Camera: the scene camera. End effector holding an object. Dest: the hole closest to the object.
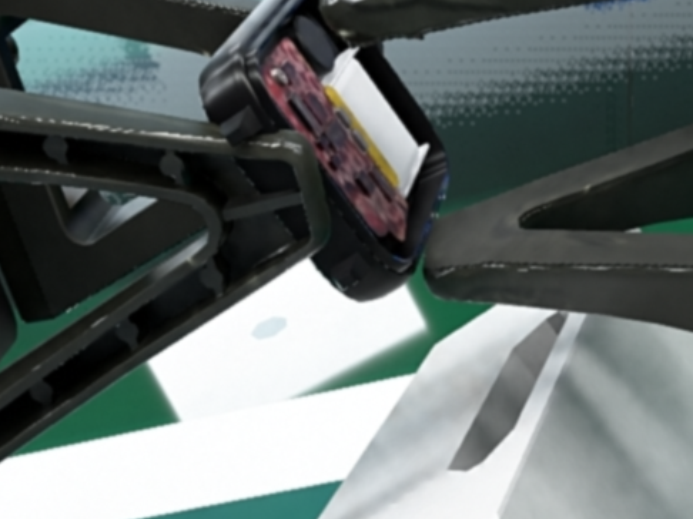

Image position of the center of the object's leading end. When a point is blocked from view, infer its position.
(413, 242)
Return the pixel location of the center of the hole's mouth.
(513, 385)
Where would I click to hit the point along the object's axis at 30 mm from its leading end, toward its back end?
(283, 65)
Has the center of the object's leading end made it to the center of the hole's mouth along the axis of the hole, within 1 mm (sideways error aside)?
No
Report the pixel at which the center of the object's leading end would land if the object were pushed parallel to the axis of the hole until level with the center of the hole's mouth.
(519, 385)
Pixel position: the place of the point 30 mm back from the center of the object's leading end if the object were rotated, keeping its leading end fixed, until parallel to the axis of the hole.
(282, 65)
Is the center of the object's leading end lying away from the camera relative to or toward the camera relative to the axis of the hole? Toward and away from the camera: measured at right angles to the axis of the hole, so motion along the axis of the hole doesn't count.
Toward
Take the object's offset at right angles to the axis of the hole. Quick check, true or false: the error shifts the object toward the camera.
True
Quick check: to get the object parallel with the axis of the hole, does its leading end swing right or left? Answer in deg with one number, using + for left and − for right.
0
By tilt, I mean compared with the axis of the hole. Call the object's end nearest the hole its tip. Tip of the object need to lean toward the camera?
Yes
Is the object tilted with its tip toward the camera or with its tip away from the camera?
It's tilted 9° with its tip away from the camera.
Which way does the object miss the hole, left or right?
right
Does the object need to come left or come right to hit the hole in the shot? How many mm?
Left, 0.7 mm
